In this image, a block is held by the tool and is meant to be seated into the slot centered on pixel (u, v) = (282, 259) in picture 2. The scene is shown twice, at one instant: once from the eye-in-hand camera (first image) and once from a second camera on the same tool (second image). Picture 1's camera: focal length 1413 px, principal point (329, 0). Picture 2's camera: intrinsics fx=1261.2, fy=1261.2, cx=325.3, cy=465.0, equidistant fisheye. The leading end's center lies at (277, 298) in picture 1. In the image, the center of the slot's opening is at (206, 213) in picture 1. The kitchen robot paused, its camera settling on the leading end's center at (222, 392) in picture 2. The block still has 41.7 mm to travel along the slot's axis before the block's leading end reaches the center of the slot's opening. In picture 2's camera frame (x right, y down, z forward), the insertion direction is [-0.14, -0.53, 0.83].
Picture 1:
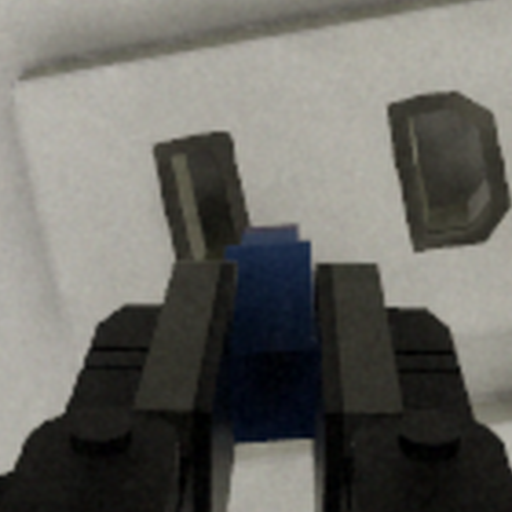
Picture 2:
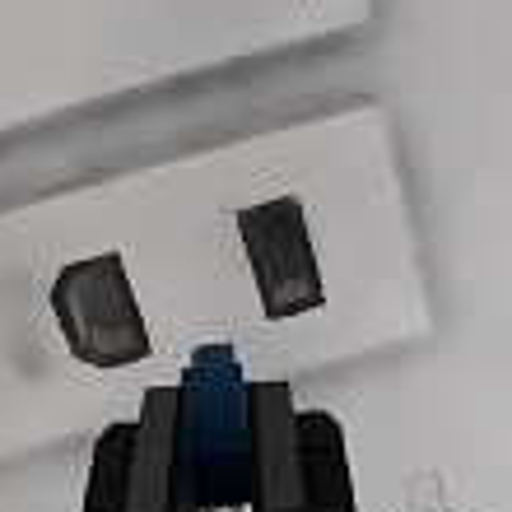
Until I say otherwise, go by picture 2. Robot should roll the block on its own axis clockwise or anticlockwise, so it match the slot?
anticlockwise
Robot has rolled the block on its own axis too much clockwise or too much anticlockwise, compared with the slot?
clockwise
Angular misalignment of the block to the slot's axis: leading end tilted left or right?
right
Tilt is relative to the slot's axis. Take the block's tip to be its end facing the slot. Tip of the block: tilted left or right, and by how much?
Right by 5°
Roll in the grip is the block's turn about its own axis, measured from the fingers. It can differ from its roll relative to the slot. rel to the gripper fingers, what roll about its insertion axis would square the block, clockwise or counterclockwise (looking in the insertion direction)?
clockwise
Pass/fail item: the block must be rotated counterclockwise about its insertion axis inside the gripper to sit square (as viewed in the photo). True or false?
False
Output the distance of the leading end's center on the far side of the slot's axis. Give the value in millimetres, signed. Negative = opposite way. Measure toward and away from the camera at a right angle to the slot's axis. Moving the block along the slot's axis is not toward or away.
3
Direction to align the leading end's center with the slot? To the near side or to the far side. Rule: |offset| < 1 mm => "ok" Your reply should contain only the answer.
near side
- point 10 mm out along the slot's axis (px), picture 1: (196, 237)
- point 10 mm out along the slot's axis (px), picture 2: (288, 280)
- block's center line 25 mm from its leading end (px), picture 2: (221, 478)
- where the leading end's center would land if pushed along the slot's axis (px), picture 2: (208, 288)
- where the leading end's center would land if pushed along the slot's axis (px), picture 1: (304, 187)
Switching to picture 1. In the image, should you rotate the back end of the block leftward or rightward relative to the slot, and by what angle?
Leftward, 4°
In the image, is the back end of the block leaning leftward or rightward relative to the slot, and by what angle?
Rightward, 4°
